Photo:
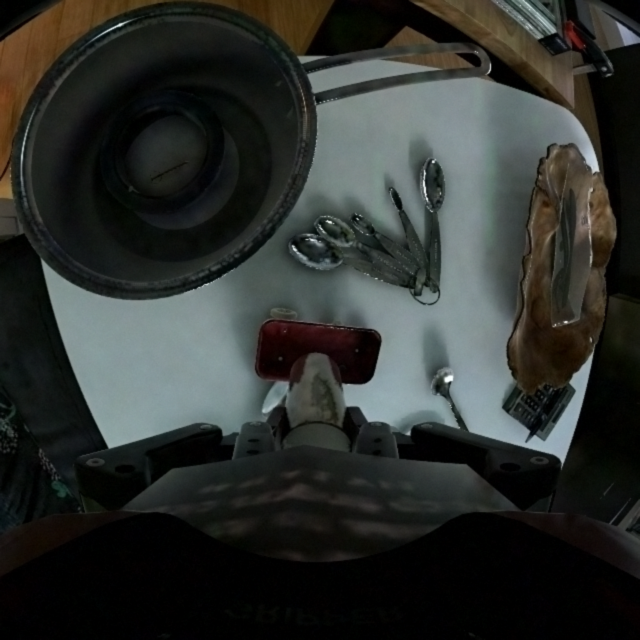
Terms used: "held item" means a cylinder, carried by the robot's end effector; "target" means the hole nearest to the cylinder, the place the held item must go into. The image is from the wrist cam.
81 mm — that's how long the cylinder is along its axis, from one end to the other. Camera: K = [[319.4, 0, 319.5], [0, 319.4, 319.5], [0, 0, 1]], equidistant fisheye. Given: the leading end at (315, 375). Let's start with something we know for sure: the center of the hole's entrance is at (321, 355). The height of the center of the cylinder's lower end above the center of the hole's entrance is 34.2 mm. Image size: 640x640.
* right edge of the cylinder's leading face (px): (339, 375)
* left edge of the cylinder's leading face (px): (290, 375)
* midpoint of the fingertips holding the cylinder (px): (316, 424)
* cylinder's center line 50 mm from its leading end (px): (315, 415)
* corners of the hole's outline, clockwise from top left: (263, 321), (381, 332), (370, 383), (256, 378)
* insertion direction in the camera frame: [-0.26, -0.25, 0.93]
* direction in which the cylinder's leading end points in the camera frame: [-0.02, -0.26, 0.97]
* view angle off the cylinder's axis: 25°
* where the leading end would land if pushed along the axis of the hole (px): (303, 357)
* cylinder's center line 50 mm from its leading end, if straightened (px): (339, 414)

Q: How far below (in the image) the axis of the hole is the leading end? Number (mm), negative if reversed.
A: 0.0

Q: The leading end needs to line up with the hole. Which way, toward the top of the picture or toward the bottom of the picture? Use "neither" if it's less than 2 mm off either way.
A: neither

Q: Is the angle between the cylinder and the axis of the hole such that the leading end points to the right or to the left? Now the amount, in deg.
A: right, 14°

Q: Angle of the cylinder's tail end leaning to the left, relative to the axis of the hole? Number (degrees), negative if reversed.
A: 14

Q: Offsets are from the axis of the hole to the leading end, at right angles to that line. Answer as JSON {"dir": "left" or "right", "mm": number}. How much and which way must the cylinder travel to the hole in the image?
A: {"dir": "right", "mm": 13.8}

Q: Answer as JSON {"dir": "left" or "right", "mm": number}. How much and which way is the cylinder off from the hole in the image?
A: {"dir": "left", "mm": 13.8}
